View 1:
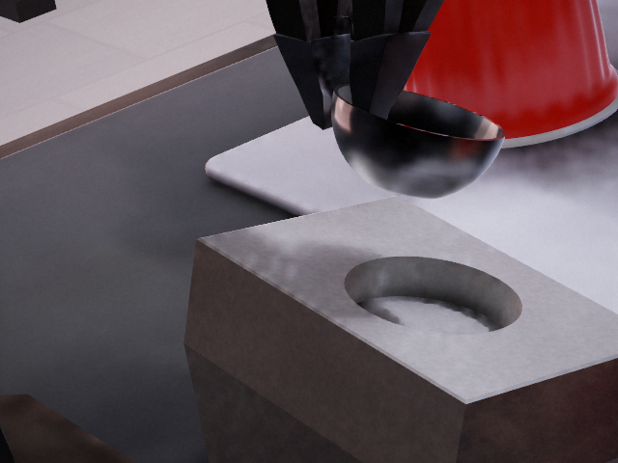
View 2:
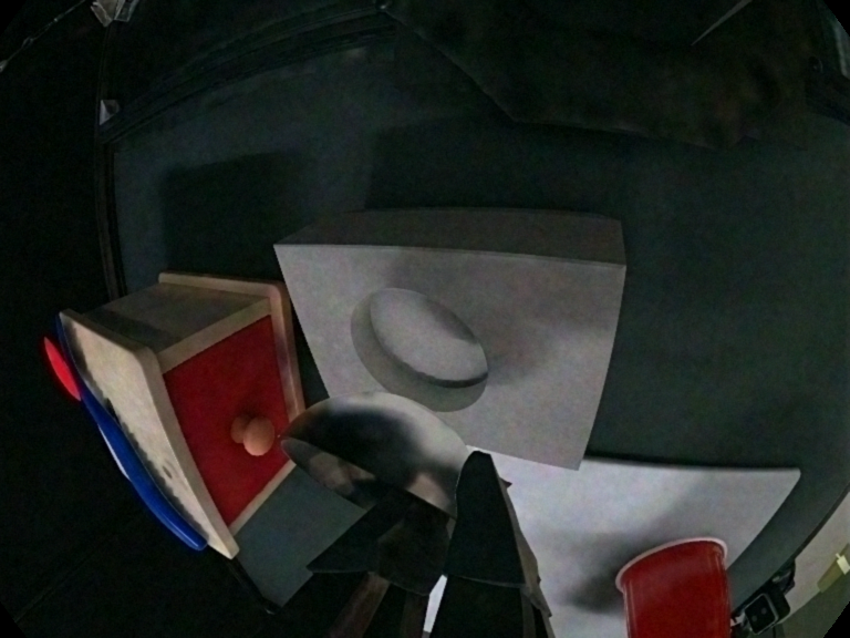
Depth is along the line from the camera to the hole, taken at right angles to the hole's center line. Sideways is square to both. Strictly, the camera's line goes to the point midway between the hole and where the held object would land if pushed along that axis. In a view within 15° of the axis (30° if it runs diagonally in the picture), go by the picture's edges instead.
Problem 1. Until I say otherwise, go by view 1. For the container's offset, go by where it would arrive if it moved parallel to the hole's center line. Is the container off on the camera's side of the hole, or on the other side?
the other side
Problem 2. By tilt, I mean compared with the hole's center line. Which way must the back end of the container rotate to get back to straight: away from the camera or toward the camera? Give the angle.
Toward the camera, 8°
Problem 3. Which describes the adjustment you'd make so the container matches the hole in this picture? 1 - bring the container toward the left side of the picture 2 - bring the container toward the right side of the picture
2
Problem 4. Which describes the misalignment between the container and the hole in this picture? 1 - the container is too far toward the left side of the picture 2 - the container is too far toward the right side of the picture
1
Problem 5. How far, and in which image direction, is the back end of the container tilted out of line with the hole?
6° to the right
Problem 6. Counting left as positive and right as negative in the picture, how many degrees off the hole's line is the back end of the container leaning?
-6°
